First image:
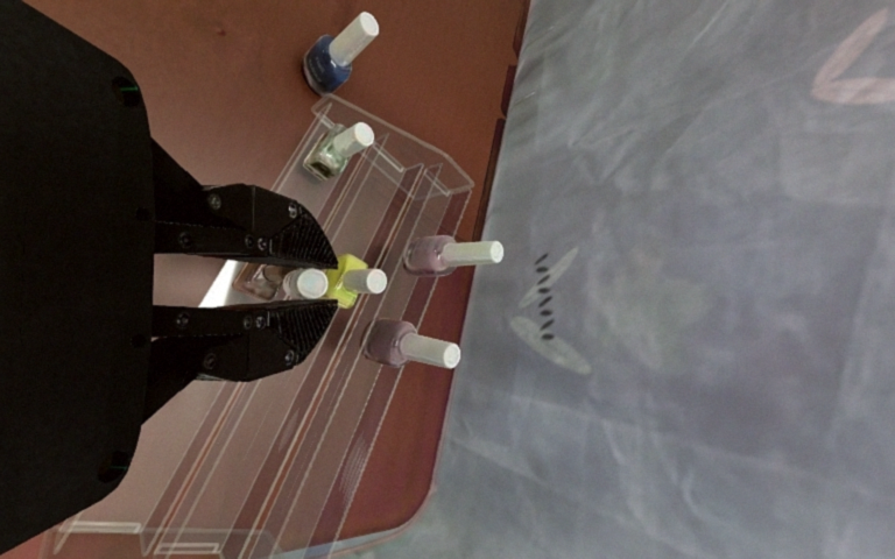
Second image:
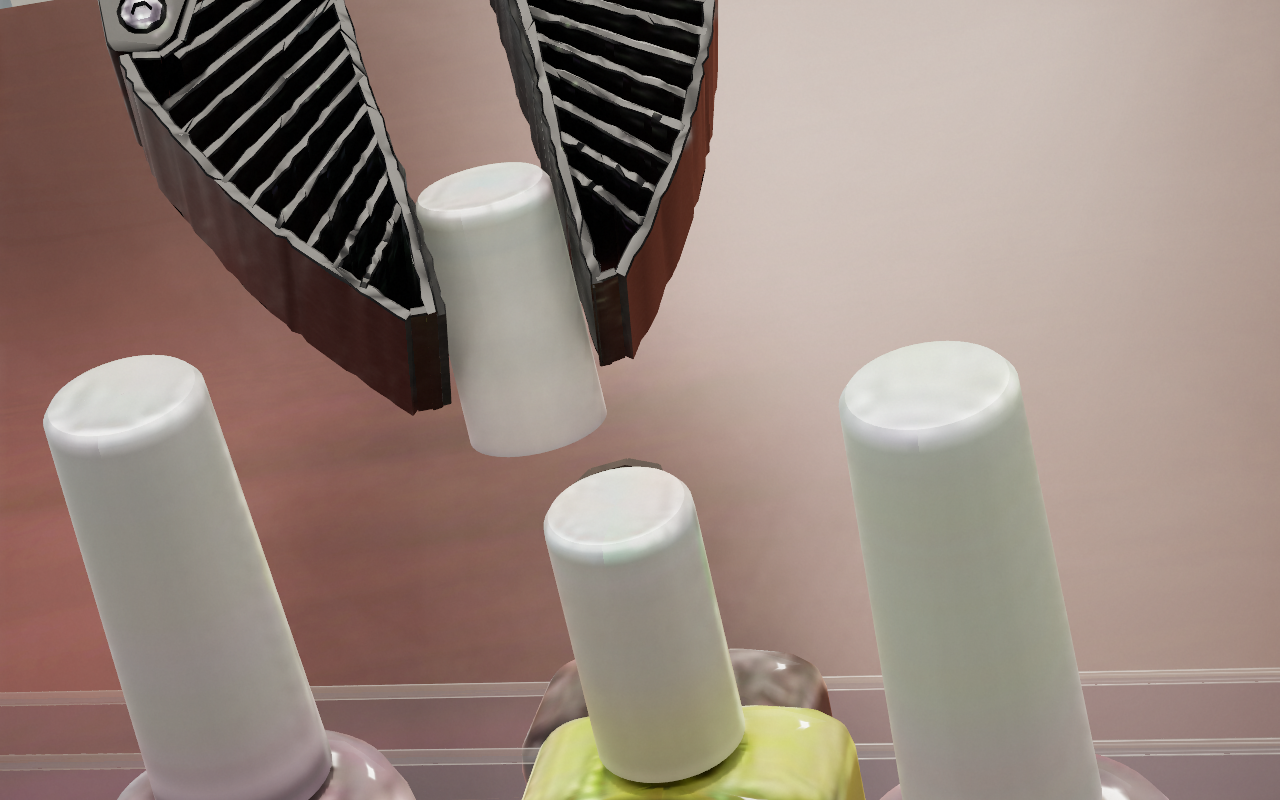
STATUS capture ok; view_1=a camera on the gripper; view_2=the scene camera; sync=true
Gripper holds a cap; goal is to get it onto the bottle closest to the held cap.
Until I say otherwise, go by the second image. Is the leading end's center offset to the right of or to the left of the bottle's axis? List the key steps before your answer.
Leading end at (538, 426), bottle at (617, 486)
Gap along the axis ≈ 11.5 mm
Pushed straight on, it lands at (559, 508)
Its miss has a component of 61.7 px to the left
Scale that way ≈ 8.5 px/mm
Offset = 61.7 / 8.5 = 7.3 mm
Answer: left
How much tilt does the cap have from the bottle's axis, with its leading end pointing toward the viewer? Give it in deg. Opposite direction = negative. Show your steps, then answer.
If it were straight, the cap would be seen about 60° from end-on
It's seen about 68° from end-on
Its tail end leans 68 - 60 = 8° away from the viewer, so its leading end points toward the viewer
Answer: +8
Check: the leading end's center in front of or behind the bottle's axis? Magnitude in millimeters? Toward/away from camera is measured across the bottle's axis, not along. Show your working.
The second image: leading end at (538, 426), bottle at (617, 486)
The first image: leading end at (298, 284), bottle at (289, 271)
Let g be the gap along the axis, d the offset away from the second image's camera, and s the offset to the right in the second image
s ≈ -7.3 mm
In the second image it looks 8.9 mm out along the axis: 0.85 g + 0.52 d + 0.01 s = 8.9
In the first image it looks 4.2 mm out along the axis: 0.33 g - 0.93 d + 0.16 s = 4.2
Solving: g = 11.6 mm, d = -1.7 mm
Answer: 1.7 mm in front
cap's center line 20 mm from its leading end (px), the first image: (307, 284)
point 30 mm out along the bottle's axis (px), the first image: (309, 270)
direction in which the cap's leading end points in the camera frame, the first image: [-0.59, 0.02, 0.81]
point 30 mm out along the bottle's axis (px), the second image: (564, 267)
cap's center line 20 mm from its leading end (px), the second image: (500, 267)
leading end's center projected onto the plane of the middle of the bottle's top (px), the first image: (290, 284)
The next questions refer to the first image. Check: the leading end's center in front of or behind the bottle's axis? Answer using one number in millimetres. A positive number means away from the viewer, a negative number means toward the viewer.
+0.8
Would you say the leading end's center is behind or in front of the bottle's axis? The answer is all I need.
behind
